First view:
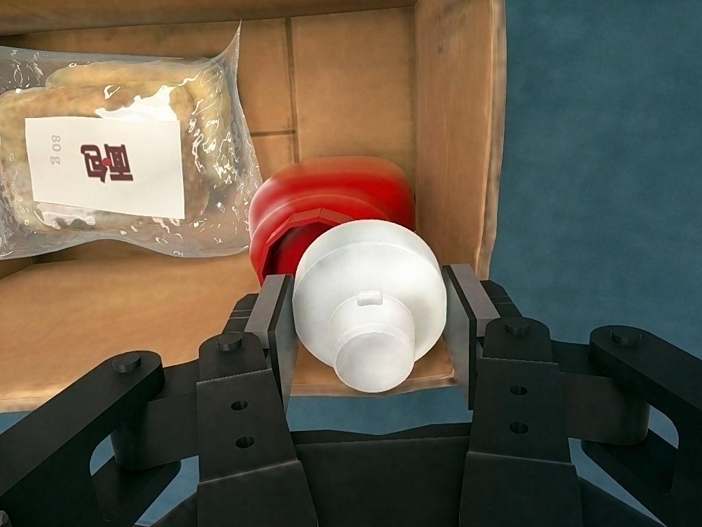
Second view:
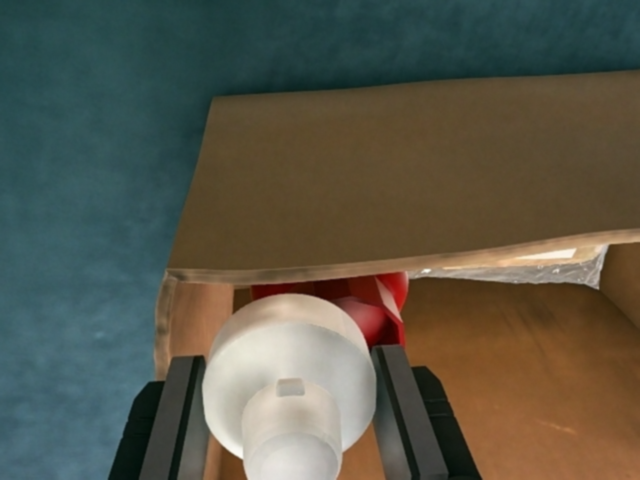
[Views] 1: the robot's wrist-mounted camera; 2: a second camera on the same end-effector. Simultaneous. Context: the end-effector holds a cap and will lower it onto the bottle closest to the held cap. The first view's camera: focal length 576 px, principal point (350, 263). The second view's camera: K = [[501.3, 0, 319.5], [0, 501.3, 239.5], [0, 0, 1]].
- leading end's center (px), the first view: (367, 285)
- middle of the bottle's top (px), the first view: (317, 276)
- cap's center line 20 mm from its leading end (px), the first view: (370, 325)
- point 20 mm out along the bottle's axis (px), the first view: (310, 299)
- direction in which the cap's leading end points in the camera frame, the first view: [-0.01, -0.48, 0.88]
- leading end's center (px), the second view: (289, 364)
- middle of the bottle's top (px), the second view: (342, 348)
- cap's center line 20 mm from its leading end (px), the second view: (291, 415)
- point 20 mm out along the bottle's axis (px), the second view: (354, 406)
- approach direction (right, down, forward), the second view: [-0.11, -0.52, 0.85]
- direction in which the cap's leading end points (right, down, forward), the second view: [-0.08, -0.34, 0.94]
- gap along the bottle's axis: 0.62 cm
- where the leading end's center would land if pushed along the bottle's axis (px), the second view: (288, 348)
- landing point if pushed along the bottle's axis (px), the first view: (367, 278)

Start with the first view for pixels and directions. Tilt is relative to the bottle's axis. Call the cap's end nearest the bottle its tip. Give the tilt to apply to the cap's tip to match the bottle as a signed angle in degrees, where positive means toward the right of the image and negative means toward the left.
+4°

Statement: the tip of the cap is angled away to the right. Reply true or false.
false

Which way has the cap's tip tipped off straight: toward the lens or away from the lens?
Toward the lens, by 11°.

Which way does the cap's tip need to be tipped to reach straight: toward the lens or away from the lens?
Away from the lens, by 11°.

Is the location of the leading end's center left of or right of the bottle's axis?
right

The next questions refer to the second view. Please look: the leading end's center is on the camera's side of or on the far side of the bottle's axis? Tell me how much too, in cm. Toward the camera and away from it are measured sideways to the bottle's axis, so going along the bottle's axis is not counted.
0.30 cm to the camera's side

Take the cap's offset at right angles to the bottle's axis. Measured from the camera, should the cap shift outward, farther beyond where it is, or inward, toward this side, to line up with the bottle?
Outward
